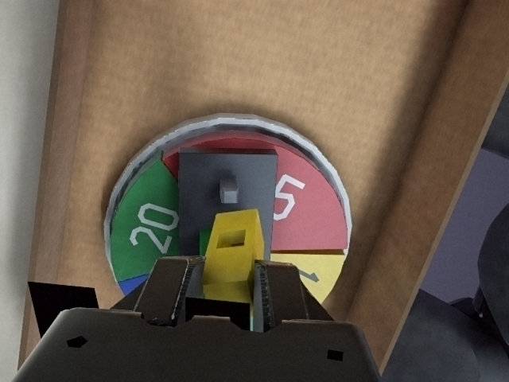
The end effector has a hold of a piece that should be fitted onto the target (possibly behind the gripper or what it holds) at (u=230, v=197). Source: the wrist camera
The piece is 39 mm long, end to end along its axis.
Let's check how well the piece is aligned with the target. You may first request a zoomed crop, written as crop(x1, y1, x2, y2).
crop(170, 160, 290, 280)
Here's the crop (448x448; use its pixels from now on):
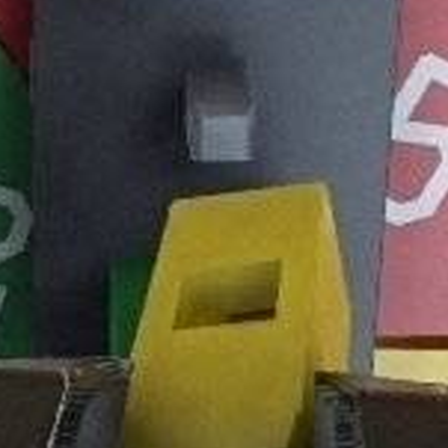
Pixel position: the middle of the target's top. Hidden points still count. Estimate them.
x=223, y=139
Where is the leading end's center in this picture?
x=262, y=257
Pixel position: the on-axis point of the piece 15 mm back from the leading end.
x=248, y=346
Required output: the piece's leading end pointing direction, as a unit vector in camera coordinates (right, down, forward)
[0.05, -0.42, 0.91]
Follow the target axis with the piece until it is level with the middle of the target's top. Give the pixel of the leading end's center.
x=238, y=145
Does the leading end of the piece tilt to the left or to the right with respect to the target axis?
right
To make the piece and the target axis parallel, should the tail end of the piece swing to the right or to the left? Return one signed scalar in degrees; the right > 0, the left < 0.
10
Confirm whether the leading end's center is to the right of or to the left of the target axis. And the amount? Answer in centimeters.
right, 0.14 cm
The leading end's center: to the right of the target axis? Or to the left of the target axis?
right
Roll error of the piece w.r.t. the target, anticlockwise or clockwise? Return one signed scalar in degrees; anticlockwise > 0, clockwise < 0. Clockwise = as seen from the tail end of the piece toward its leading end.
13
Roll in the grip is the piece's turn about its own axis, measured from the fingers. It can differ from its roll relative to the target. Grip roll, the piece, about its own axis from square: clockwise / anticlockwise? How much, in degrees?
anticlockwise, 13 degrees
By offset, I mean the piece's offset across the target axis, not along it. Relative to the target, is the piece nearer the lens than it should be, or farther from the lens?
Farther
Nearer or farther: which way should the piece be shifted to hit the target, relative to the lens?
Nearer
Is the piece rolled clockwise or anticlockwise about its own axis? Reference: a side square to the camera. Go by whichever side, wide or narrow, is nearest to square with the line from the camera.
anticlockwise
